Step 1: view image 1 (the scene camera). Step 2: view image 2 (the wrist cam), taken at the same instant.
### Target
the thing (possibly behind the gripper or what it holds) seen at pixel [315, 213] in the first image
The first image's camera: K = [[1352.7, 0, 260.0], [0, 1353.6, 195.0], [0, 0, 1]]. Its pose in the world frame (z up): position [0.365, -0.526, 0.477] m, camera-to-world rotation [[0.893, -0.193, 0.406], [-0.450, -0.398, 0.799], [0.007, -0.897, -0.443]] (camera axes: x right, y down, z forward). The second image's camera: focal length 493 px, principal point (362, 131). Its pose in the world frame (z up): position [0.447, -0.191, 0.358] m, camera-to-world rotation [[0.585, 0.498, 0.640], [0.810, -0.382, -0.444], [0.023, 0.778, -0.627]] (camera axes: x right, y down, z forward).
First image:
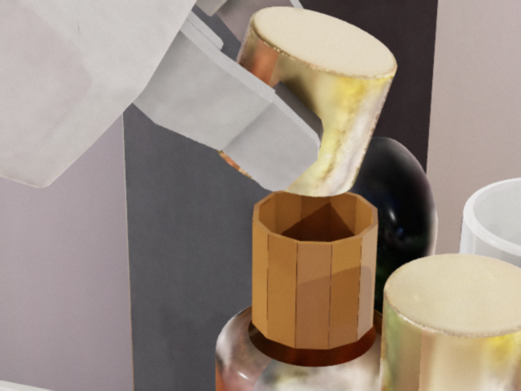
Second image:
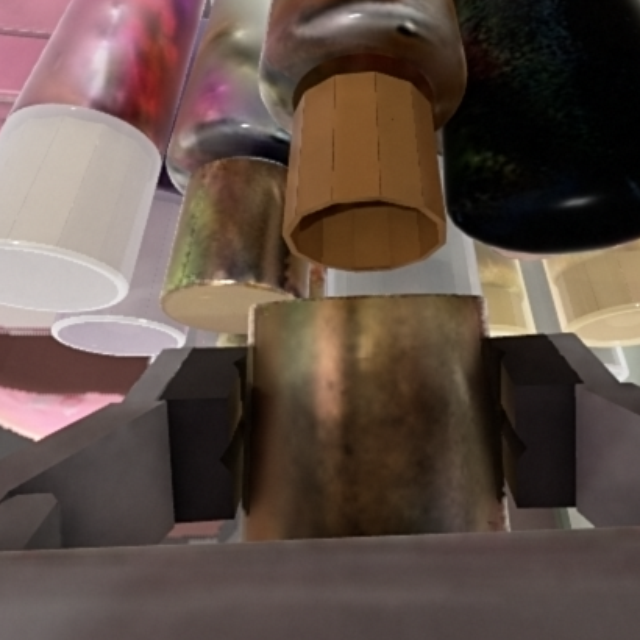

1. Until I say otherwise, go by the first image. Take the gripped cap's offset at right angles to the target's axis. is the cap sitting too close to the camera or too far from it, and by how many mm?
too far from the camera, 0.9 mm
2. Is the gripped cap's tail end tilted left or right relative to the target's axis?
Right
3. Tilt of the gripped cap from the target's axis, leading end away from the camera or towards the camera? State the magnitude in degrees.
1.5° away
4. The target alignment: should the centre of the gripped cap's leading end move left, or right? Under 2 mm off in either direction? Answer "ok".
Right
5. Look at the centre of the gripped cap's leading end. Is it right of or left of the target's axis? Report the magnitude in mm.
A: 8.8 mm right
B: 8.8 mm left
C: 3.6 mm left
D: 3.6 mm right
B
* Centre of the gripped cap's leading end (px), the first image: (283, 156)
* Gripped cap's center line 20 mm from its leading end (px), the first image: (307, 90)
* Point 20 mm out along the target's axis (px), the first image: (317, 145)
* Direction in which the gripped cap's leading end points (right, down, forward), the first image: [-0.29, 0.84, 0.45]
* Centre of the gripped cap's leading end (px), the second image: (367, 302)
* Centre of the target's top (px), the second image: (366, 239)
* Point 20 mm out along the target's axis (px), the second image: (369, 340)
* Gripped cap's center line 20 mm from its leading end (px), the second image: (372, 436)
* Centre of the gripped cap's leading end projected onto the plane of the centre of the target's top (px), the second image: (365, 219)
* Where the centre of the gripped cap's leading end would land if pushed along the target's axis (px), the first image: (282, 211)
